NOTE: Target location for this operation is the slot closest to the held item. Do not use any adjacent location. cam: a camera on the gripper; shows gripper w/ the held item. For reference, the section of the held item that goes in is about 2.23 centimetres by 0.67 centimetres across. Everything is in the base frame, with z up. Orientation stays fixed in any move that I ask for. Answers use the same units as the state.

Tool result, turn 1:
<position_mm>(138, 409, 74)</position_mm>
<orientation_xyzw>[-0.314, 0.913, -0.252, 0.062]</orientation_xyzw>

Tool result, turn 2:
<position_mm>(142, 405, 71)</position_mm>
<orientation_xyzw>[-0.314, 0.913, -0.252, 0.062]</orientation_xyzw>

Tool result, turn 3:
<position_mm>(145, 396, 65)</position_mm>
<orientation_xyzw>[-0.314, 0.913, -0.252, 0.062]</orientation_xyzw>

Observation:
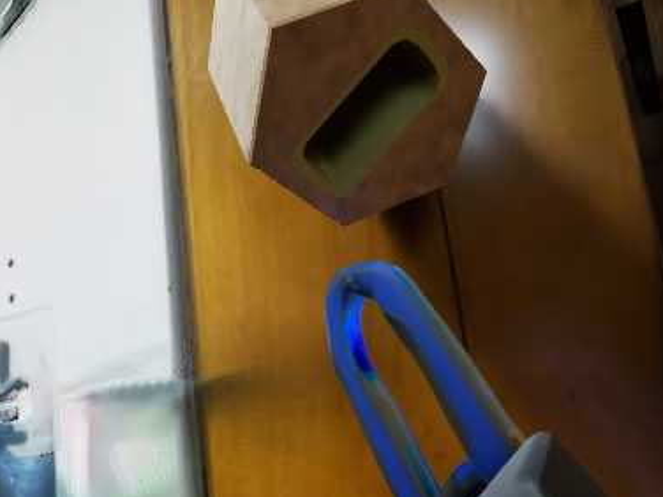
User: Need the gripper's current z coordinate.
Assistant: 65 mm

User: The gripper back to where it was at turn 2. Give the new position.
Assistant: (142, 405, 71)

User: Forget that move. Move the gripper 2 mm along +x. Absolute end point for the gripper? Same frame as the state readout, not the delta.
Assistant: (147, 396, 65)
